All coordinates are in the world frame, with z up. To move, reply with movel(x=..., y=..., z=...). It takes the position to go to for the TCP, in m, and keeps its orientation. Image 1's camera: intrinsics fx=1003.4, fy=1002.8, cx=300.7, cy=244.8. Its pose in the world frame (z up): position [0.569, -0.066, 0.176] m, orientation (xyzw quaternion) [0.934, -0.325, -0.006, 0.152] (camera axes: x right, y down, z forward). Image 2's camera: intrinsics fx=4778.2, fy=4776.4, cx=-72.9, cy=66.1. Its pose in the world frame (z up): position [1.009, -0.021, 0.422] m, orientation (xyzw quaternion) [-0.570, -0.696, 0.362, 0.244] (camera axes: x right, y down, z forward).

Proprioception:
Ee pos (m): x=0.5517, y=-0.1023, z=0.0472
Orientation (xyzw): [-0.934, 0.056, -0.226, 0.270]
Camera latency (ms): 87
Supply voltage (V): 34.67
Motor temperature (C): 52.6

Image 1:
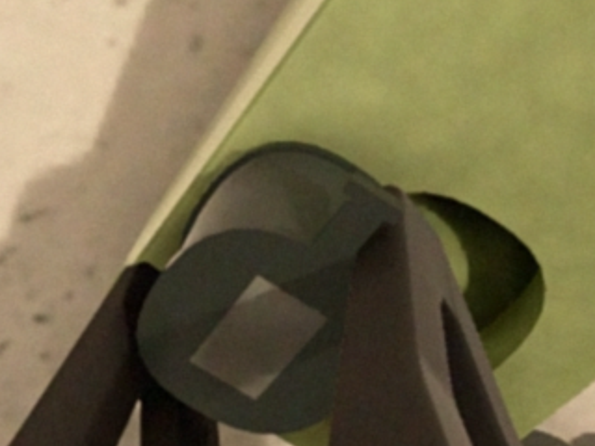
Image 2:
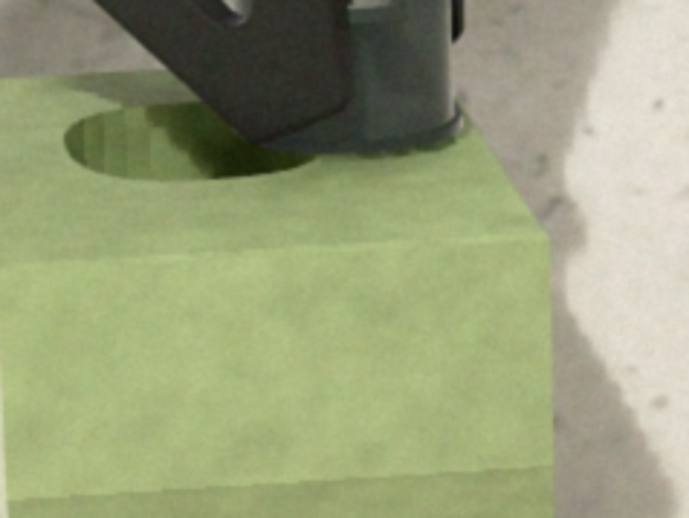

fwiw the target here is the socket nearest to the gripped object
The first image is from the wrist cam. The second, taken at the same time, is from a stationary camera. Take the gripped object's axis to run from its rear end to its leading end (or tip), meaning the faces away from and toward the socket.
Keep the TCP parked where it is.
movel(x=0.5517, y=-0.1023, z=0.0472)
